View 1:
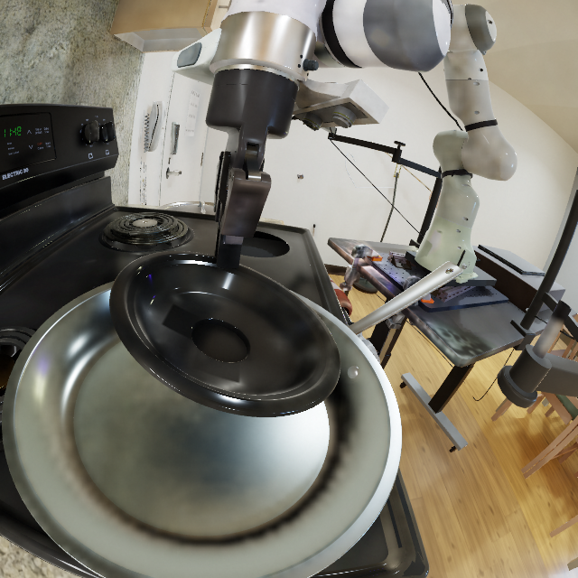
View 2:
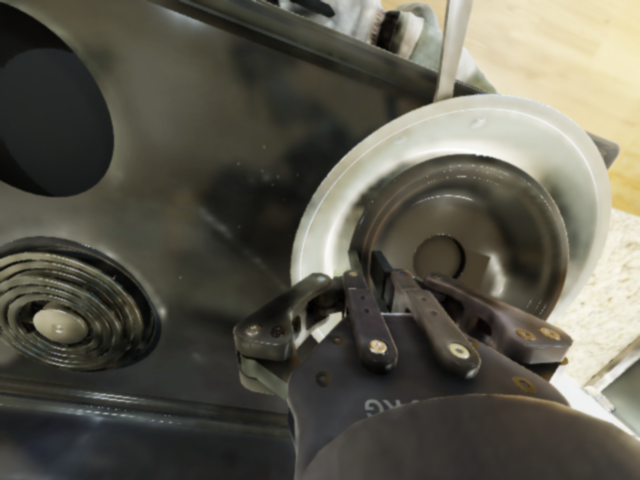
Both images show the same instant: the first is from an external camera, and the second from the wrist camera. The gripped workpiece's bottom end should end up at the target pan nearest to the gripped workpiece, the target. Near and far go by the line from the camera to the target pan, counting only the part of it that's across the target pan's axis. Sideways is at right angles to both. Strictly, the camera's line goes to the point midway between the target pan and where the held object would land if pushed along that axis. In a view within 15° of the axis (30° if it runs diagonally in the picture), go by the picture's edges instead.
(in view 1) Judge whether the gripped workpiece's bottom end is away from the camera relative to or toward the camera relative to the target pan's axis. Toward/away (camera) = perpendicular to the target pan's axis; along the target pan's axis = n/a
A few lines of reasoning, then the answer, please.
View 1: leading end at (219, 343), target pan at (202, 368)
View 2: leading end at (436, 259), target pan at (446, 269)
Let g be the gap along the axis, d the offset away from view 1's camera, and s the offset to the right in view 1
s ≈ 12.9 mm
In view 1 it looks 20.2 mm out along the axis: 0.69 g + 0.72 d - 0.03 s = 20.2
In view 2 it looks -11.9 mm out along the axis: 0.68 g - 0.63 d - 0.37 s = -11.9
Solving: g = 8.5 mm, d = 20.5 mm
Final answer: away

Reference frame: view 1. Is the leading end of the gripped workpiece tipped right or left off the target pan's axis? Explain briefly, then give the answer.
Leading end at (219, 343)
30 mm back along its center line: (231, 314)
If it were straight, that would be at (220, 313)
The difference has a component of 10.8 px right
At about 1.34 px/mm, that's 10.8 / 1.34 = 8.1 mm
Its rear end leans asin(8.1 / 30) = 16° that way, so its leading end points left
Final answer: left

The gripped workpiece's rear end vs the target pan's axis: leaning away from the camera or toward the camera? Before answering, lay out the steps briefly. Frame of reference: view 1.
Leading end at (219, 343)
30 mm back along its center line: (231, 314)
If it were straight, that would be at (220, 313)
The difference has a component of 0.6 px away from the camera
At about 0.78 px/mm, that's 0.6 / 0.78 = 0.8 mm
Its rear end leans asin(0.8 / 30) = 2° that way, so its leading end points toward the camera
Final answer: away
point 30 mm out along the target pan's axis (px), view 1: (202, 339)
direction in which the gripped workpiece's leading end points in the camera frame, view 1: [-0.43, 0.83, 0.36]
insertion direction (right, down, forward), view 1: [-0.18, 0.86, 0.48]
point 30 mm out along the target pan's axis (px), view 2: (465, 285)
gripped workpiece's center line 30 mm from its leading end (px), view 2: (457, 267)
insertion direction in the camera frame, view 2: [-0.04, -0.37, 0.93]
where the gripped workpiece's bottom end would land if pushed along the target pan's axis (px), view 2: (431, 256)
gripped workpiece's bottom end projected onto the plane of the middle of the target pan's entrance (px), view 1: (219, 351)

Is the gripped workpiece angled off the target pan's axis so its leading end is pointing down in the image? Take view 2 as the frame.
yes
